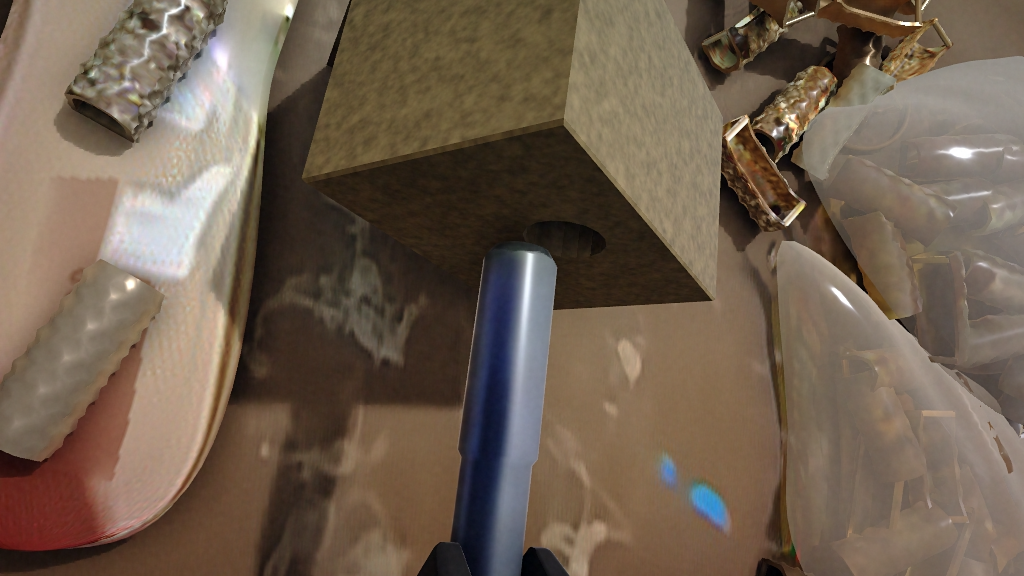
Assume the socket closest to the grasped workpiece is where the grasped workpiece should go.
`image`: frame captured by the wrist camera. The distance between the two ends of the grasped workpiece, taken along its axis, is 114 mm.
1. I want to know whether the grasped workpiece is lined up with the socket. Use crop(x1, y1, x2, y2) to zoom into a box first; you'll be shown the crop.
crop(310, 180, 680, 550)
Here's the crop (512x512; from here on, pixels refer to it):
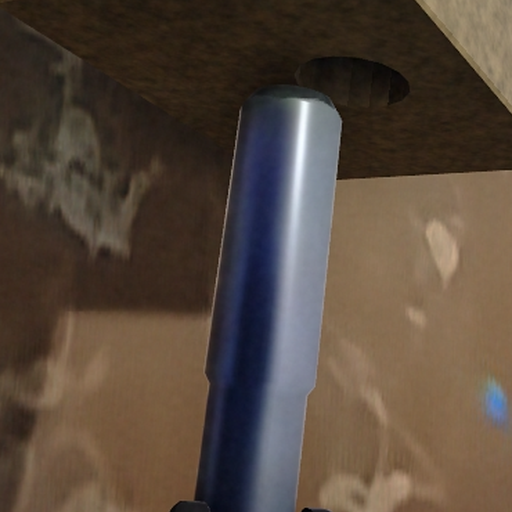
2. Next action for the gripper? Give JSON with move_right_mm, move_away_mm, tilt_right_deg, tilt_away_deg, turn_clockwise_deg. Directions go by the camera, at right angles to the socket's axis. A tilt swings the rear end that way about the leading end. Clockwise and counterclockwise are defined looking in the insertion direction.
{"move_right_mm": 7.0, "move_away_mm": 0.4, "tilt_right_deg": -1, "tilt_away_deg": -6, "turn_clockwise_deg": 0}
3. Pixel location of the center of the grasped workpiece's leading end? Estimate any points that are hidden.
(293, 96)
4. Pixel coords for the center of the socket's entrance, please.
(352, 83)
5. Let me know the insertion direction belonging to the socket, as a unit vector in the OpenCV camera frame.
[0.14, -0.93, 0.34]
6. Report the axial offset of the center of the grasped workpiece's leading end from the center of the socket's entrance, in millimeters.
3.1 mm
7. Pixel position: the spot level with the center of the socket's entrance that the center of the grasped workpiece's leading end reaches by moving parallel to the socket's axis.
(296, 74)
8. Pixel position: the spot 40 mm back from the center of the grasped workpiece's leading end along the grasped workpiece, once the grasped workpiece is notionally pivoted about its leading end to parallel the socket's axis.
(244, 428)
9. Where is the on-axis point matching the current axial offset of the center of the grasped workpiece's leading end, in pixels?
(349, 105)
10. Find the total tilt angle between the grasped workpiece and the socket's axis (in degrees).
6°
